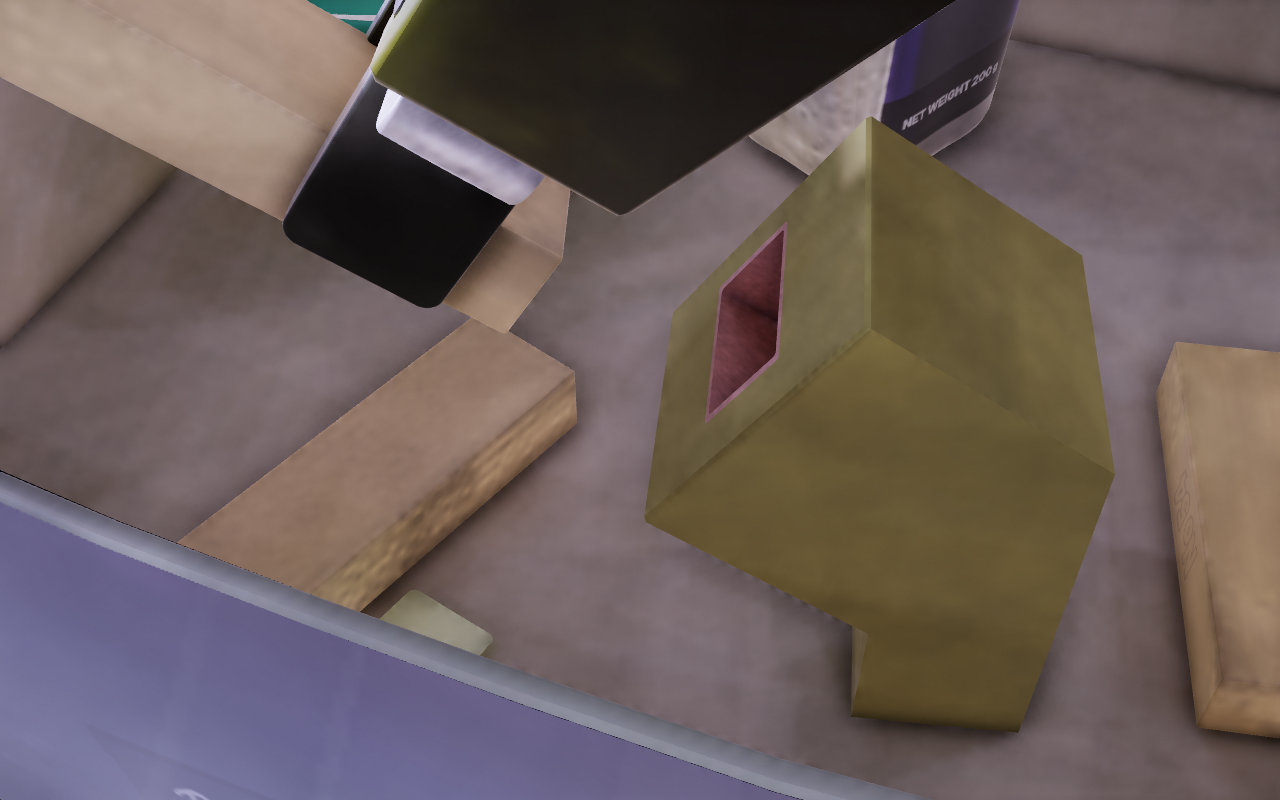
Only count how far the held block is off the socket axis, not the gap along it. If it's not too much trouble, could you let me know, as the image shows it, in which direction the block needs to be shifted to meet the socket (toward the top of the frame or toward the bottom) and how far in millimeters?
Toward the top of the frame, 5 mm

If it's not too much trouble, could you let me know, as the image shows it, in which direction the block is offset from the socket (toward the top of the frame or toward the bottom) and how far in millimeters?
Toward the bottom of the frame, 5 mm

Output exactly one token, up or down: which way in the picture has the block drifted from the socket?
down

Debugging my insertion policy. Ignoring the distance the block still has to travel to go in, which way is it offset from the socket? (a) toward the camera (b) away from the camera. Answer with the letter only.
a
